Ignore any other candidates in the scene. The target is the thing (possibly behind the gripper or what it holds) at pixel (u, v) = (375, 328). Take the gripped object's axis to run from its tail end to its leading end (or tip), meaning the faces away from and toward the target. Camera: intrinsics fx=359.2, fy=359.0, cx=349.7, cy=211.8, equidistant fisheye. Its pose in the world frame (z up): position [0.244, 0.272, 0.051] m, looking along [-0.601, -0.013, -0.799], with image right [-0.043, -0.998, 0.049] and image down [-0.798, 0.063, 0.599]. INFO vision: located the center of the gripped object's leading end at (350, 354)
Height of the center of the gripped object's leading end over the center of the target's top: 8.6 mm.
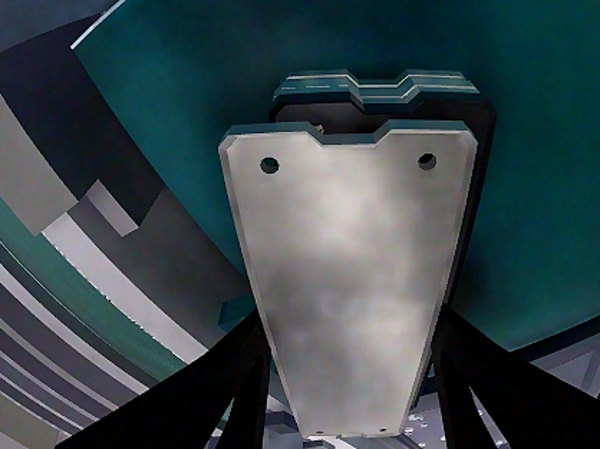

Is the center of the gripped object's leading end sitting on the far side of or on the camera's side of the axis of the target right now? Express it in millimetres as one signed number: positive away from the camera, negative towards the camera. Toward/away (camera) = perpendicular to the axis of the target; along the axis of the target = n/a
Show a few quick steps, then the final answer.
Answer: Leading end at (350, 354), target at (375, 328)
Gap along the axis ≈ 8.6 mm
Pushed straight on, it lands at (349, 334)
Its miss has a component of 3.0 px away from the camera
Scale that way ≈ 1.53 px/mm
Offset = 3.0 / 1.53 = 2.0 mm
Final answer: 2.0
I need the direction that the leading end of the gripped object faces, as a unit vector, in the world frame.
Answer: [-0.02, -0.01, -1.00]
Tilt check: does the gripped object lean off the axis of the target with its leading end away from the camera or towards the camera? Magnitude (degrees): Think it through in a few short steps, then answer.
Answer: Leading end at (350, 354)
10 mm back along its center line: (351, 379)
If it were straight, that would be at (351, 379)
The difference has a component of 0.2 px towards the camera
At about 1.31 px/mm, that's 0.2 / 1.31 = 0.2 mm
Its tail end leans asin(0.2 / 10) = 1° that way, so its leading end points away from the camera
Final answer: Away, 1°
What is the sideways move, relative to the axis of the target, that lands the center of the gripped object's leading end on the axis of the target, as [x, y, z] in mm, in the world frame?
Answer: [2.2, -9.3, 0.0]
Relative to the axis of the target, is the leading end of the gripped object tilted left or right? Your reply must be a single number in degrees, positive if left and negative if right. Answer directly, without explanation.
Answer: -1
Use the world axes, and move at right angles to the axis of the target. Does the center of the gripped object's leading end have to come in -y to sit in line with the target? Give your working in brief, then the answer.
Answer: Move right ≈ 9.4 mm, along [0.03, -1.00, 0.00]
Move away from the camera ≈ -1.9 mm, along [-1.00, -0.03, 0.00]
y: 9.4 × -1.0 + -1.9 × -0.03 = -9.3 mm
Final answer: Yes
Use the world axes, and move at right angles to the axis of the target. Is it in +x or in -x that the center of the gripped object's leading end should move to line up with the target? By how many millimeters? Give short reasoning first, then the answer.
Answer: Move right ≈ 9.4 mm, along [0.03, -1.00, 0.00]
Move away from the camera ≈ -1.9 mm, along [-1.00, -0.03, 0.00]
x: 9.4 × 0.03 + -1.9 × -1.0 = 2.2 mm
Final answer: +x, 2.2 mm
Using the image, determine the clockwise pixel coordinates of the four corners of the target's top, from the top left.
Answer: (264, 100), (500, 99), (415, 408), (319, 414)
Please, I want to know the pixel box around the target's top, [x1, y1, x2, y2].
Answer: [264, 99, 500, 414]
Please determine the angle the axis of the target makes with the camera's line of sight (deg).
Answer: 56°
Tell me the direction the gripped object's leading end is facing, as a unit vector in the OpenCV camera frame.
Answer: [-0.04, -0.59, 0.81]
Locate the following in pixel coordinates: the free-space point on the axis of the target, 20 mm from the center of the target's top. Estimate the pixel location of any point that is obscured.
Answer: (380, 378)
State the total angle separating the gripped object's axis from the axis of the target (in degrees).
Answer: 1°
